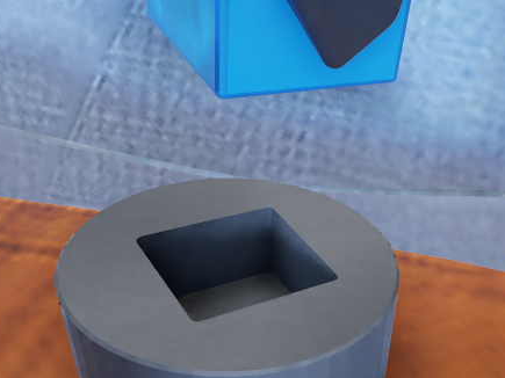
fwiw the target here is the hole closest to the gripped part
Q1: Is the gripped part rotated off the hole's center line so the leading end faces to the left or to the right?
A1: left

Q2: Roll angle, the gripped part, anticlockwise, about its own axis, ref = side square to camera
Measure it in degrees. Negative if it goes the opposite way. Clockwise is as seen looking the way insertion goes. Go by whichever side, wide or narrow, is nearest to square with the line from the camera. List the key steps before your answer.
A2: Across its leading end, its midline runs from (178, 55) to (353, 44)
Square to the camera, that would run from (172, 35) to (365, 62)
So it's rolled about 27° anticlockwise
=> 27

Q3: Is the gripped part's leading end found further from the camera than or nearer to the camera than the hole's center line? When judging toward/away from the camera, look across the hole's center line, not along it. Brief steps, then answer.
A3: Leading end at (271, 49), hole at (236, 258)
Gap along the axis ≈ 42.4 mm
Pushed straight in, it lands at (271, 269)
Its miss has a component of 11.1 px nearer to the camera
Scale that way ≈ 2.97 px/mm
Offset = 11.1 / 2.97 = 3.7 mm
=> nearer

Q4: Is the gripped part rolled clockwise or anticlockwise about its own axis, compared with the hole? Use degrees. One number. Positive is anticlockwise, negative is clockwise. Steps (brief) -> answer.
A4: Across its leading end, its midline runs from (178, 55) to (353, 44)
Matched to the hole, that would run from (179, 56) to (351, 43)
So it's rolled about 2° clockwise
=> -2

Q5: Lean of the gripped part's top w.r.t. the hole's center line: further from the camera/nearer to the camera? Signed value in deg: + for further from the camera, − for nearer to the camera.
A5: -4

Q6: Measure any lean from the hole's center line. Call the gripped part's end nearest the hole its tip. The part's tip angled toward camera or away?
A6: away
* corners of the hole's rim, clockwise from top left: (133, 237), (271, 206), (340, 278), (192, 323)
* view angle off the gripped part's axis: 67°
